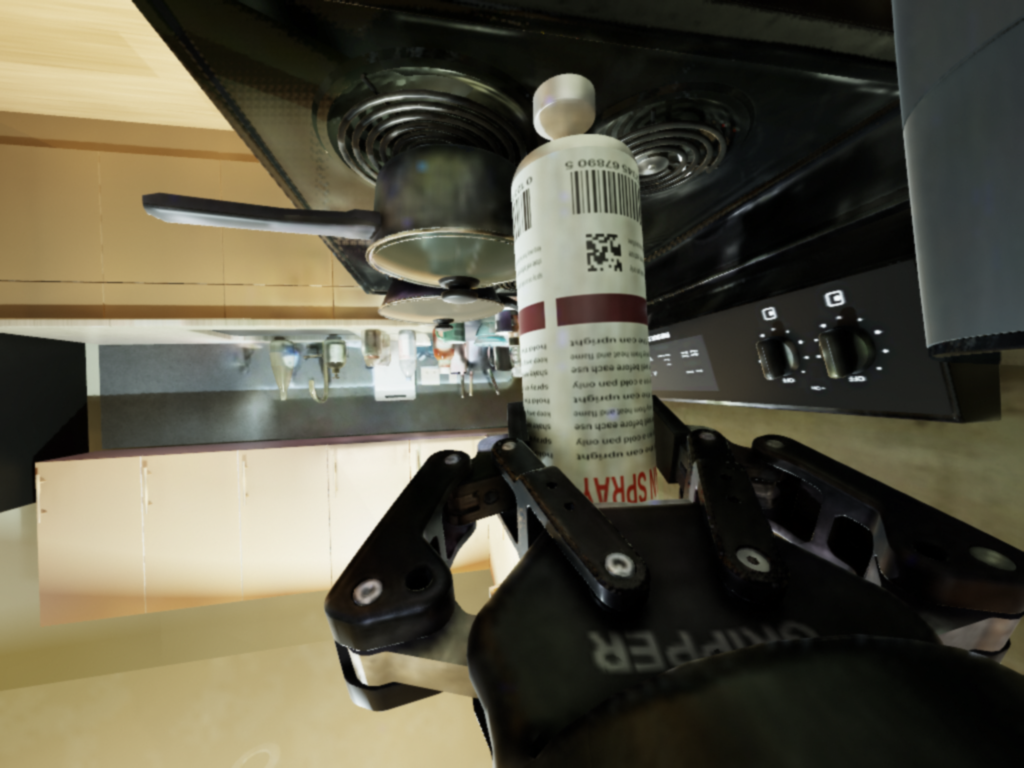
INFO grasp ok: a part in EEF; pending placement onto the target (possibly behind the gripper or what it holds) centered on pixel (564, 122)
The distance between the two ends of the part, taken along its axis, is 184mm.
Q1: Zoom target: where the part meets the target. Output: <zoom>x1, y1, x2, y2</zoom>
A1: <zoom>360, 40, 820, 500</zoom>
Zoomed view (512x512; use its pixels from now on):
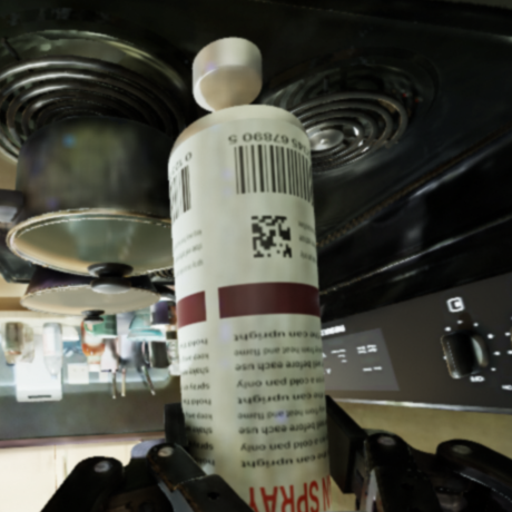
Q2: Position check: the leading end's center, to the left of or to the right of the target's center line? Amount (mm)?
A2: 2.6 mm right
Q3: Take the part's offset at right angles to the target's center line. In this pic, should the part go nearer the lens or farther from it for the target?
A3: Nearer
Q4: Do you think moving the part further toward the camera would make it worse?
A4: No
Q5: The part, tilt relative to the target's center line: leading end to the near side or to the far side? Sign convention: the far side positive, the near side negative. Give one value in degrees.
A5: 0
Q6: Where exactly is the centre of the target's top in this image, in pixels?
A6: [227, 91]
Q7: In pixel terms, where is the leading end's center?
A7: [236, 148]
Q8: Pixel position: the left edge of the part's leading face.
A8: [171, 158]
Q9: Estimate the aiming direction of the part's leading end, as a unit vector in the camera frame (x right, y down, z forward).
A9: [-0.06, -1.00, 0.01]
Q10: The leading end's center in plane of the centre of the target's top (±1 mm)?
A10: no
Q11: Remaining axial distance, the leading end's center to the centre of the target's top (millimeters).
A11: 20.9 mm
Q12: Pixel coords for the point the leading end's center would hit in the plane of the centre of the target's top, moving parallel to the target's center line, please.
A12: [234, 93]
